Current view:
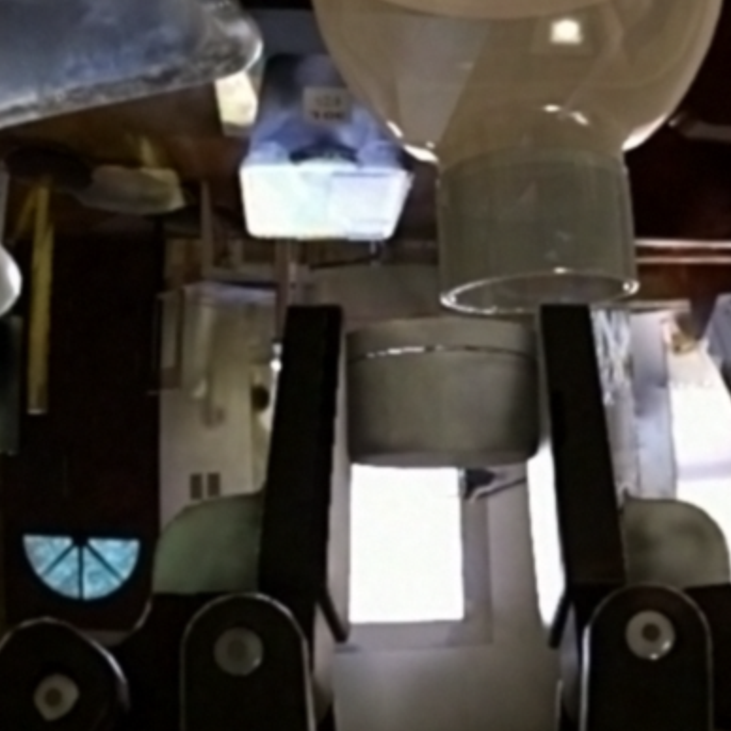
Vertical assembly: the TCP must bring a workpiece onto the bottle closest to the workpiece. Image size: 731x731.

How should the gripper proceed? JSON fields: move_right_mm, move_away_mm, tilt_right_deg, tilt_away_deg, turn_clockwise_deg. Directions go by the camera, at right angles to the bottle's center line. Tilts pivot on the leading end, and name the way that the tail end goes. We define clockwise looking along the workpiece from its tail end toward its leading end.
{"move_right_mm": 13.4, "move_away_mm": 1.1, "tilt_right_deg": 0, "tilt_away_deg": 5, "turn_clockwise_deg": 0}

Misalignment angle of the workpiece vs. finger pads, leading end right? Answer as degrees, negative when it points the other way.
-1
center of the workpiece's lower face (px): (438, 343)
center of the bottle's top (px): (539, 295)
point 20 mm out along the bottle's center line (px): (548, 447)
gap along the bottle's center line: 6 mm
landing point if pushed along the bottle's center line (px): (437, 298)
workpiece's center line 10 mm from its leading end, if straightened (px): (442, 420)
